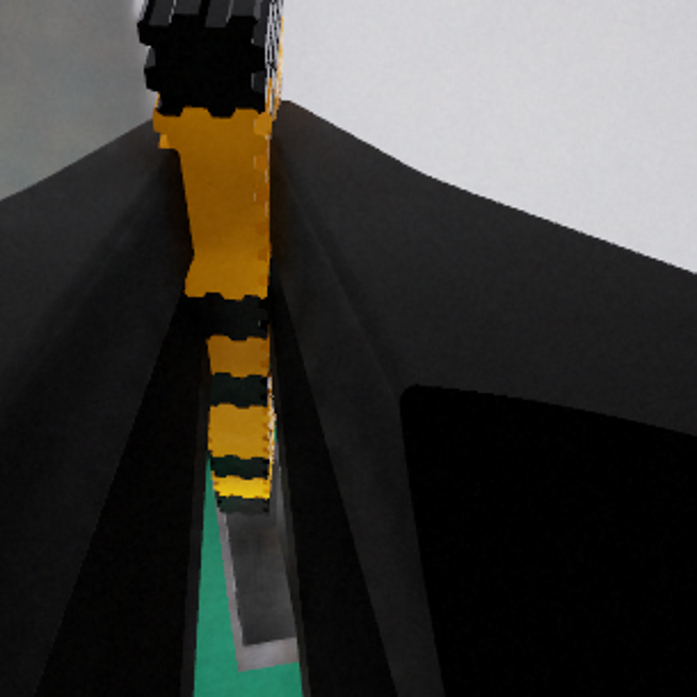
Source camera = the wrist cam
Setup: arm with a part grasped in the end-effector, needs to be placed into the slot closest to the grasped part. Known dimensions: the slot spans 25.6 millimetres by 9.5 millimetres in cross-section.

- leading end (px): (251, 437)
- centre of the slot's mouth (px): (261, 545)
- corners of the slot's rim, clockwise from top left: (217, 467), (277, 458), (311, 636), (242, 646)
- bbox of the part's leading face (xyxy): [219, 367, 279, 517]
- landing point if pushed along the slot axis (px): (253, 463)
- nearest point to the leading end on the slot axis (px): (259, 522)
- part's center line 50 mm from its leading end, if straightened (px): (235, 199)
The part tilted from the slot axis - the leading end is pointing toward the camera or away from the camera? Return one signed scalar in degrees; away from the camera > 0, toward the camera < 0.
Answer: 1
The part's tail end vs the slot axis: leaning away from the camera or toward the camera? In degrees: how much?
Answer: toward, 1 degree
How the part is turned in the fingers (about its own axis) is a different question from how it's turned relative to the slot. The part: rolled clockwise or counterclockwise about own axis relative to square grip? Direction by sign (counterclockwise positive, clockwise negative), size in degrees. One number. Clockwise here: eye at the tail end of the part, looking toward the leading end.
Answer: -6
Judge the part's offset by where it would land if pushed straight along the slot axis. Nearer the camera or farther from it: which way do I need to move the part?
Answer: Nearer the camera.
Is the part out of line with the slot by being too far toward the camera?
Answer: No
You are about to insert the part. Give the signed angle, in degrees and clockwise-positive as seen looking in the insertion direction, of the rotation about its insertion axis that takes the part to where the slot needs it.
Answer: -14°
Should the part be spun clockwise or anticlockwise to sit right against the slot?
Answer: anticlockwise
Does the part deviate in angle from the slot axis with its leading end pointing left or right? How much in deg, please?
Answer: left, 1 degree
